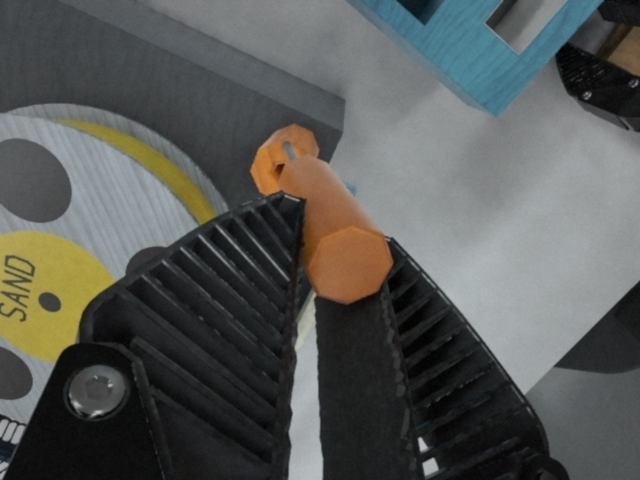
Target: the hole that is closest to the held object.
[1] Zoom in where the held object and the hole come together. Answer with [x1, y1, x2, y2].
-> [200, 60, 340, 200]
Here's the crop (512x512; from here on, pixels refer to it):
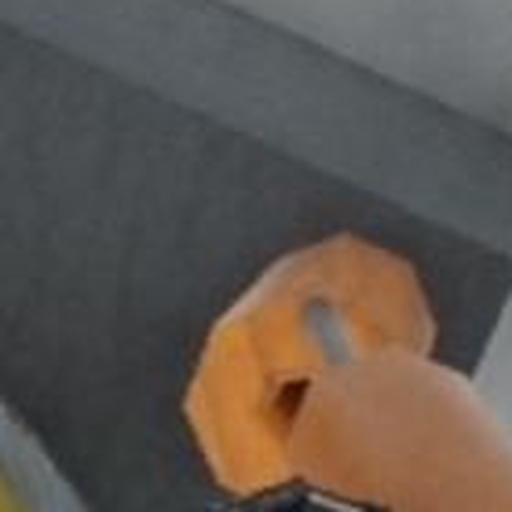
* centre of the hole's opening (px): [296, 409]
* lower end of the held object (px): [315, 310]
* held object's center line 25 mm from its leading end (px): [346, 369]
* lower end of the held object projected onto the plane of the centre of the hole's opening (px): [318, 305]

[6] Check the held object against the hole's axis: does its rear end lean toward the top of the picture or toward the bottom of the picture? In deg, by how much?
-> down, 1°

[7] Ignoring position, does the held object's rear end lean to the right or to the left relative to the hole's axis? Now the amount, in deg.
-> right, 14°

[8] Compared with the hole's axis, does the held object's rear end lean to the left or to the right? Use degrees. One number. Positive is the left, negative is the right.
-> -14

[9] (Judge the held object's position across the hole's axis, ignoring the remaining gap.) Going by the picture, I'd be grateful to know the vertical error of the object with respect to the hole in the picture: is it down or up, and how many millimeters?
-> Up, 11 mm

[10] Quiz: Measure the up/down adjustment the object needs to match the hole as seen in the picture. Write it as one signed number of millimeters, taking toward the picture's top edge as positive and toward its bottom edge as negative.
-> -11 mm

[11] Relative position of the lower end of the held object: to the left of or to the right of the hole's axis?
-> right

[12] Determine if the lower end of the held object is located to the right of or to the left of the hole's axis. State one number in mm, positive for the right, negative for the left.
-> +3
